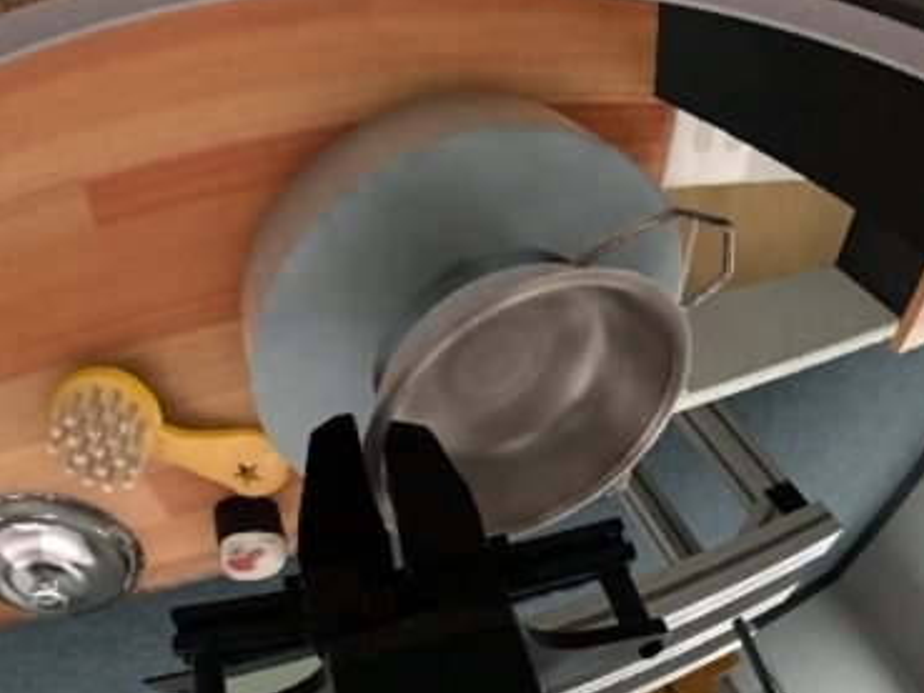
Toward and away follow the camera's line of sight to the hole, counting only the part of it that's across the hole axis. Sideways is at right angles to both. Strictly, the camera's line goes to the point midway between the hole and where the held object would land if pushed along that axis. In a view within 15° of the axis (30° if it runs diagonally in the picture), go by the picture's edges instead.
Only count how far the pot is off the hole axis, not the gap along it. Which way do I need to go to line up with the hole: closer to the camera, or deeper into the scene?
Deeper into the scene.
